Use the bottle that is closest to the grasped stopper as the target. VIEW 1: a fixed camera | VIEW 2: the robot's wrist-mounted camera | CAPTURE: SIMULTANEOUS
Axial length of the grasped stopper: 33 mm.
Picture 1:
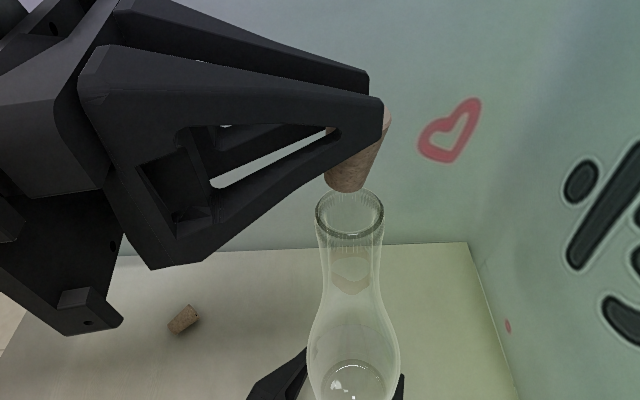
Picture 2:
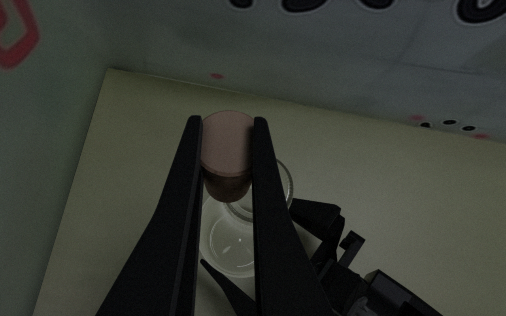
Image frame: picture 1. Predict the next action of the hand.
Tilt the grasped stopper's top 11° left, pivoting on its bottom. Move the grasped stopper 1.7 mm right and 11.6 mm towards the camera. Then push it straight in.
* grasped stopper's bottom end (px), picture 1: [343, 179]
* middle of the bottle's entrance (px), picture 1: [349, 208]
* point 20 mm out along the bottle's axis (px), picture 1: [348, 173]
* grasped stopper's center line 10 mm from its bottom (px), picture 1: [348, 161]
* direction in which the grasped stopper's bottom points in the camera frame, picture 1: [-0.11, 0.67, 0.74]
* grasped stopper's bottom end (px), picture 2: [227, 182]
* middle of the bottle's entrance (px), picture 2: [258, 186]
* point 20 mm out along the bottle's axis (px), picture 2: [261, 176]
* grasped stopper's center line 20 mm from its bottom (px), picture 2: [228, 159]
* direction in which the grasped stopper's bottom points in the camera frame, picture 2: [-0.07, 0.43, 0.90]
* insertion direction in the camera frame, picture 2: [-0.05, 0.24, 0.97]
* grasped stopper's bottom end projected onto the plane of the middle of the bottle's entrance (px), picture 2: [227, 184]
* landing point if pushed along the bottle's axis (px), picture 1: [344, 187]
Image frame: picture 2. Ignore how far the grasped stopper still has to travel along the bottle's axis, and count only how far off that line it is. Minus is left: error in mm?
-11.7 mm
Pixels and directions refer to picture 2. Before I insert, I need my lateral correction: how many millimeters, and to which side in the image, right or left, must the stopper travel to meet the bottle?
11.7 mm, right
